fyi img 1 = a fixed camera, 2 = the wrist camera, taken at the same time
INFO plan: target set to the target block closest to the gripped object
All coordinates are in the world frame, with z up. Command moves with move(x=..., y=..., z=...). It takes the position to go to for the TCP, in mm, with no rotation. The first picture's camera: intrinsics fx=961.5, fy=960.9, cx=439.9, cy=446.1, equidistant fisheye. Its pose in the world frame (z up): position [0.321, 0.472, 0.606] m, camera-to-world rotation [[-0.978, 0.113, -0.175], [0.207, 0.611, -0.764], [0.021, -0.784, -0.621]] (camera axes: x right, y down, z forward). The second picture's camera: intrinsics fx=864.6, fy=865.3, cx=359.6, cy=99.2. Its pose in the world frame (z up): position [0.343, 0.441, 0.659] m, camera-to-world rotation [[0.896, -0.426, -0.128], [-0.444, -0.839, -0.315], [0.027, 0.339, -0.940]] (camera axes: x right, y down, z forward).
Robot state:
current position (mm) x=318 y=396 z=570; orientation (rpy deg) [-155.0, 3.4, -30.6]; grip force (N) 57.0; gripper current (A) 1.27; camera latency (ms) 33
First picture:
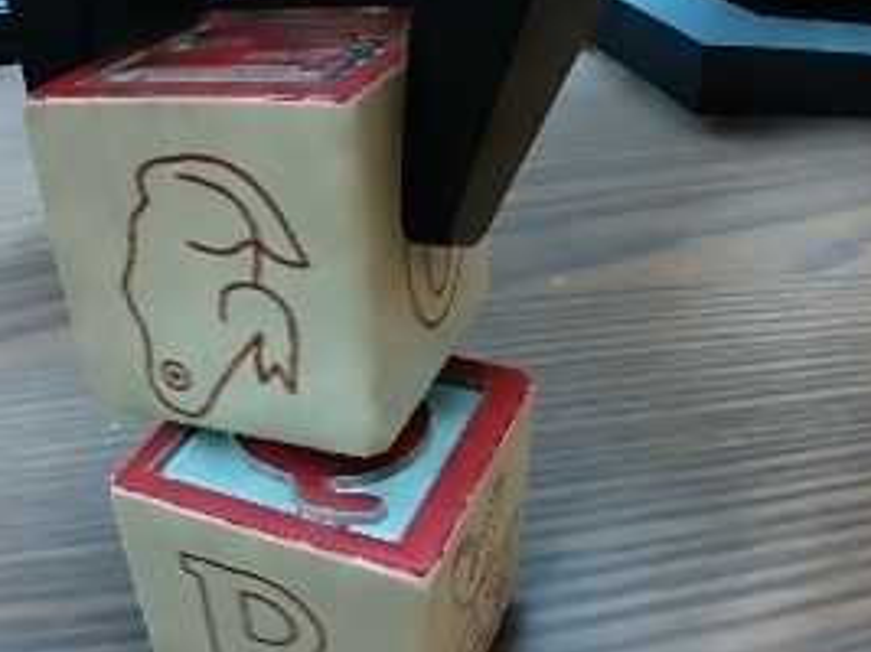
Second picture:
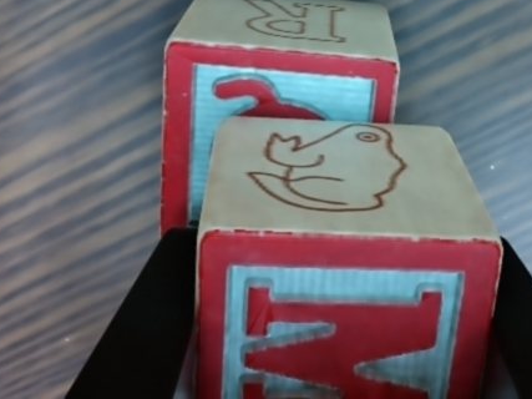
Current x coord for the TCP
318
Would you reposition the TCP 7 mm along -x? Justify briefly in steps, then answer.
Now at x=318 y=396 z=570
Move by x=-7 y=0 z=0
x: 318 - 7 = 311
y: 396 + 0 = 396
z: 570 + 0 = 570
=> move(x=311, y=396, z=570)
